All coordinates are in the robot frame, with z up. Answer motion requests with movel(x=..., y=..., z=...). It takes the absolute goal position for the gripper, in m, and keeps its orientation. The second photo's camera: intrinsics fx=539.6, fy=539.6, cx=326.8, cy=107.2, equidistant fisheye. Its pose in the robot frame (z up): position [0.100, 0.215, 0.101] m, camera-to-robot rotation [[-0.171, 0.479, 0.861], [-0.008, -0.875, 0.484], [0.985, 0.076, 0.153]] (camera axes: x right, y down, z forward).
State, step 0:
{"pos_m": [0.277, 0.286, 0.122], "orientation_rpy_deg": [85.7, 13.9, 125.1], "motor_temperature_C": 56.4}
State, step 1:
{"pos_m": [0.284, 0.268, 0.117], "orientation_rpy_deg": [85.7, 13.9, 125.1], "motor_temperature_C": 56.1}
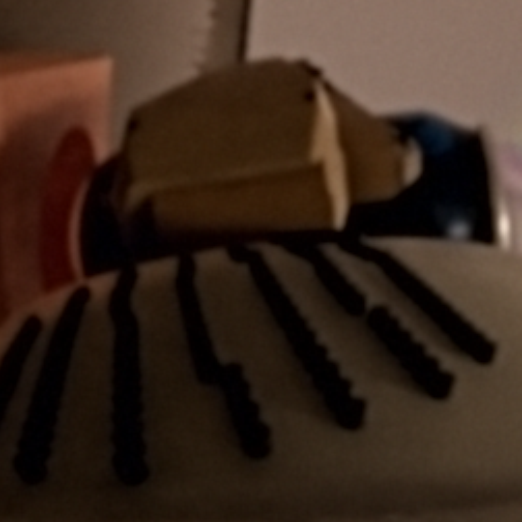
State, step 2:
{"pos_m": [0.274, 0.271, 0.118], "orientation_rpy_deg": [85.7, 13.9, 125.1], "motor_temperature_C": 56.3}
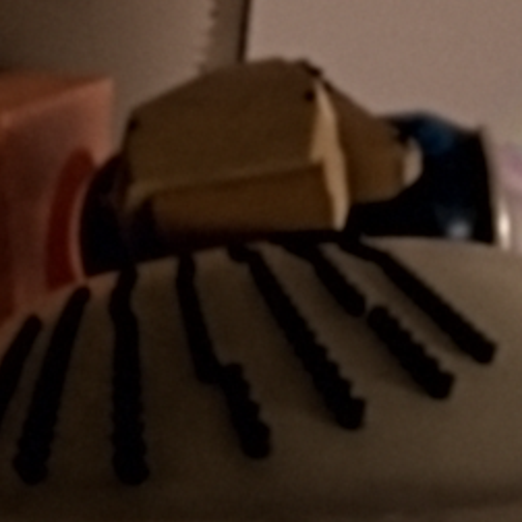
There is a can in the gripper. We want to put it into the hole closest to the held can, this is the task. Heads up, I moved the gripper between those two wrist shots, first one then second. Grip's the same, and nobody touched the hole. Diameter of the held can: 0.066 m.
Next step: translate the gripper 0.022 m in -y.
movel(x=0.274, y=0.249, z=0.118)

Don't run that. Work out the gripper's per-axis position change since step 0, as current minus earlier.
[-0.003, -0.015, -0.004]

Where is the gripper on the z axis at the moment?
0.118
